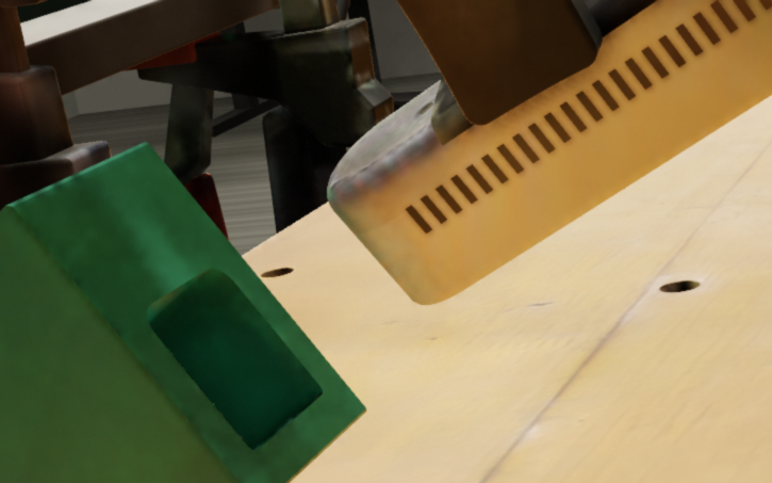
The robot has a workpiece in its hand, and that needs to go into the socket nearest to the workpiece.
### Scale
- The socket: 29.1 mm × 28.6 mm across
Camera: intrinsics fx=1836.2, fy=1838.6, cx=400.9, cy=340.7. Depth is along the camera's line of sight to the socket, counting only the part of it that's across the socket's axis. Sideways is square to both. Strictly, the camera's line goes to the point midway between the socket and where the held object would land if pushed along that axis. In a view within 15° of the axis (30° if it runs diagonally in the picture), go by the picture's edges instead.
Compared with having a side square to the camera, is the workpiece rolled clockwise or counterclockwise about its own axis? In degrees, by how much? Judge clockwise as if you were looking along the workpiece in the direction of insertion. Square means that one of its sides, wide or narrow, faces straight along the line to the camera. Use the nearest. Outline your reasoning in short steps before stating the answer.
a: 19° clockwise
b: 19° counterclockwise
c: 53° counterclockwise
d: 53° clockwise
Across its leading end, its midline runs from (321, 186) to (413, 292)
Square to the camera, that would run from (327, 178) to (408, 301)
So it's rolled about 19° counterclockwise
Answer: b
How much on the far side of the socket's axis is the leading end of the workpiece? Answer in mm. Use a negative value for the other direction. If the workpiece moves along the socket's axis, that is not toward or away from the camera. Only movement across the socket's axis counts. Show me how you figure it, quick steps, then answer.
Leading end at (368, 240), socket at (235, 354)
Gap along the axis ≈ 32.4 mm
Pushed straight in, it lands at (237, 352)
Its miss has a component of 2.0 px away from the camera
Scale that way ≈ 3.28 px/mm
Offset = 2.0 / 3.28 = 0.6 mm
Answer: 0.6
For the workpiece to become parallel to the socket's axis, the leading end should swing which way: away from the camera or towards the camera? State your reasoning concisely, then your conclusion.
If it were straight, the workpiece would be seen about 63° from end-on
It's seen about 67° from end-on
Its tail end leans 67 - 63 = 4° away from the camera, so its leading end points towards the camera
Answer: away
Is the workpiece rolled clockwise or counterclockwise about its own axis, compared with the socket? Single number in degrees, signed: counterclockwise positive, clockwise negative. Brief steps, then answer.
Across its leading end, its midline runs from (321, 186) to (413, 292)
Matched to the socket, that would run from (327, 179) to (409, 301)
So it's rolled about 18° counterclockwise
Answer: 18
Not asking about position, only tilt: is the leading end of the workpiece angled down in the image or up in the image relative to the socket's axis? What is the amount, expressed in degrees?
up, 6°
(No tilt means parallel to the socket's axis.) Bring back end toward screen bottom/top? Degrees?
Toward screen top, 6°
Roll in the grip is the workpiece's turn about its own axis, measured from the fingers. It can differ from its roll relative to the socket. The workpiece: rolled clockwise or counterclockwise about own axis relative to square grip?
counterclockwise
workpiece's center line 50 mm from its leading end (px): (629, 66)
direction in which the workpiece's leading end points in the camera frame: [-0.77, 0.49, 0.41]
